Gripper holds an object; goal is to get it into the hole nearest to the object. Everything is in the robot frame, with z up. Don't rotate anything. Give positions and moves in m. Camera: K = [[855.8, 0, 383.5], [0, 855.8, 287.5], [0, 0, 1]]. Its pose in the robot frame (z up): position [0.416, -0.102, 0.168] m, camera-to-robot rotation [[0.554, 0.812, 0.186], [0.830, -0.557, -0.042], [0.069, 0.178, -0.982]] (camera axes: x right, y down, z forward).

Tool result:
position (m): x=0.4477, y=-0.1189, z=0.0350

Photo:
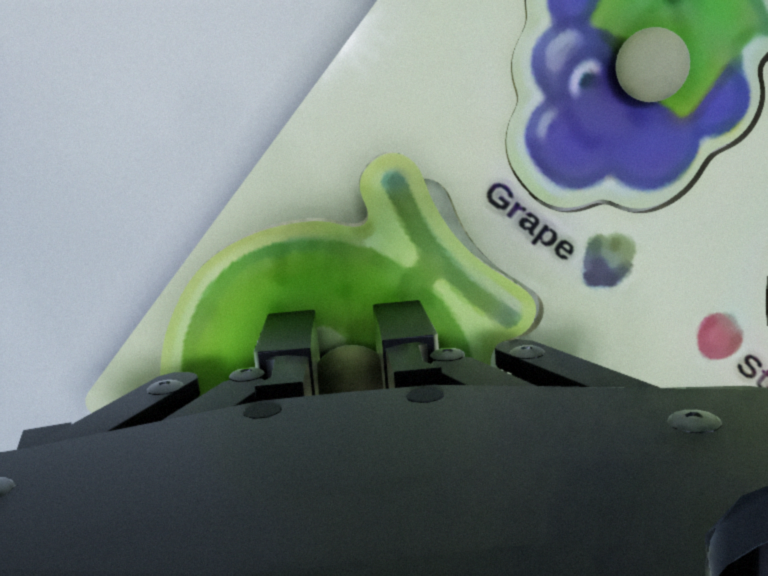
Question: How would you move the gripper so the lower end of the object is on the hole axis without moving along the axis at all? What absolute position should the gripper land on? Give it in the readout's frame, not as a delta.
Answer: x=0.4577, y=-0.1156, z=0.0350
